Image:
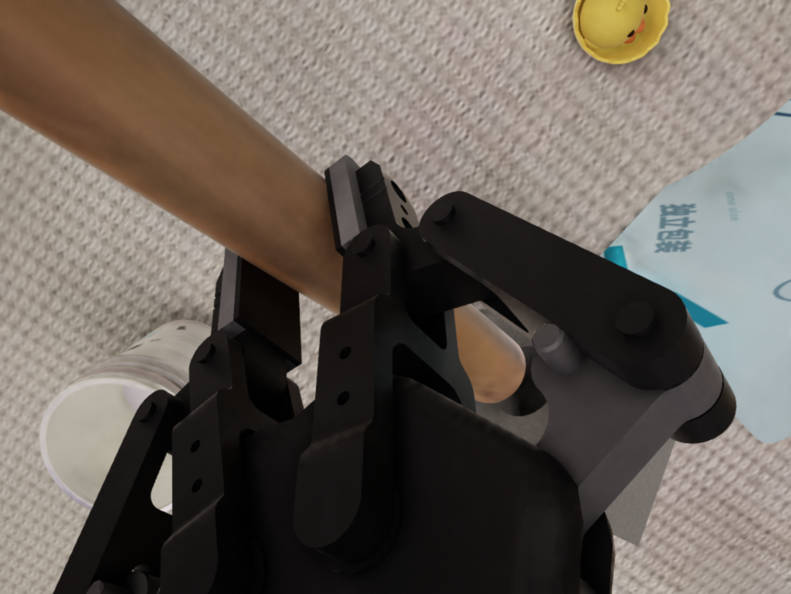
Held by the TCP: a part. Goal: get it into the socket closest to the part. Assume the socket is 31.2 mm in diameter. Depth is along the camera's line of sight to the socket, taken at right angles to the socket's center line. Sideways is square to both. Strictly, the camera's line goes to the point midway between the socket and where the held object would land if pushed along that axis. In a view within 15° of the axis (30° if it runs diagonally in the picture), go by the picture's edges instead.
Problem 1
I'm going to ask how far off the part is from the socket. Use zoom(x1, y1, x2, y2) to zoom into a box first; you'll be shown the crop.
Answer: zoom(400, 290, 620, 510)
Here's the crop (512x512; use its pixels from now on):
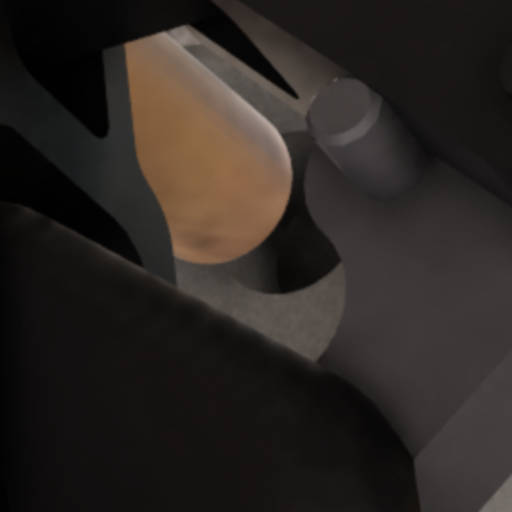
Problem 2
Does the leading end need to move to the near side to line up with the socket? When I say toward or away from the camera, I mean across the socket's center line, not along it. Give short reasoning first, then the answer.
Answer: Leading end at (217, 185), socket at (286, 210)
Gap along the axis ≈ 15.6 mm
Pushed straight in, it lands at (262, 217)
Its miss has a component of 15.6 px to the far side
Scale that way ≈ 4.51 px/mm
Offset = 15.6 / 4.51 = 3.5 mm
So: yes
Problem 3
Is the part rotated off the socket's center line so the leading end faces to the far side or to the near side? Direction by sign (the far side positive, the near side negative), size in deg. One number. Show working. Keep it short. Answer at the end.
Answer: If it were straight, the part would be seen about 40° from end-on
It's seen about 29° from end-on
Its tail end leans 40 - 29 = 11° to the near side, so its leading end points to the far side
So: 11
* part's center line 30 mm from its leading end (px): (141, 130)
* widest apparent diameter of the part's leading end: 163 px
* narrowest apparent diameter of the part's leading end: 144 px
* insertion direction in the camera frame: [0.63, 0.44, 0.64]
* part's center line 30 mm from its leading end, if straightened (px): (119, 116)
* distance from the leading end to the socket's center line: 4.9 mm
